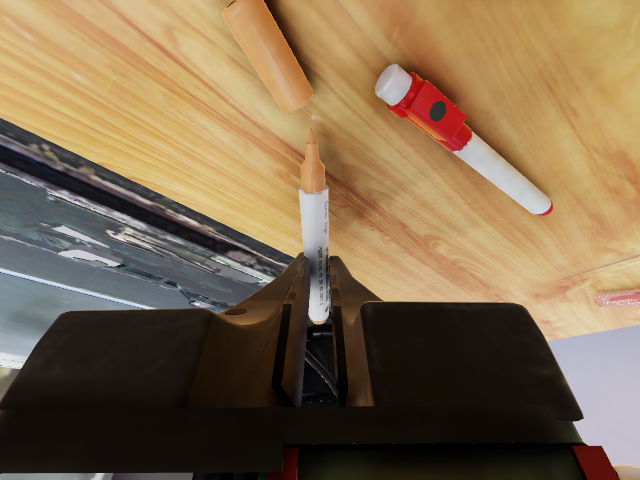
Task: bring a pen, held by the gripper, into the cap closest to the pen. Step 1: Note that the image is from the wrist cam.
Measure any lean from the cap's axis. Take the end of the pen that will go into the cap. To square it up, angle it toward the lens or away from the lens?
Toward the lens
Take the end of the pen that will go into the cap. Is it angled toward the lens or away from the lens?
Away from the lens
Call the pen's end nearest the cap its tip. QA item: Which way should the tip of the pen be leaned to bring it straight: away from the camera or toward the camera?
The tip should be leaned 9° toward the camera.
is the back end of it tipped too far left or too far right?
left
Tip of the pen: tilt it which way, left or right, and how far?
30° to the left
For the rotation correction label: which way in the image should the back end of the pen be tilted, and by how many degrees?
Right, 30°
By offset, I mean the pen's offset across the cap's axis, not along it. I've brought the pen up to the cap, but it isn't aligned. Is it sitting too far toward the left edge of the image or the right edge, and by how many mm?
The left edge, 1.1 mm
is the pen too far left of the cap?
yes
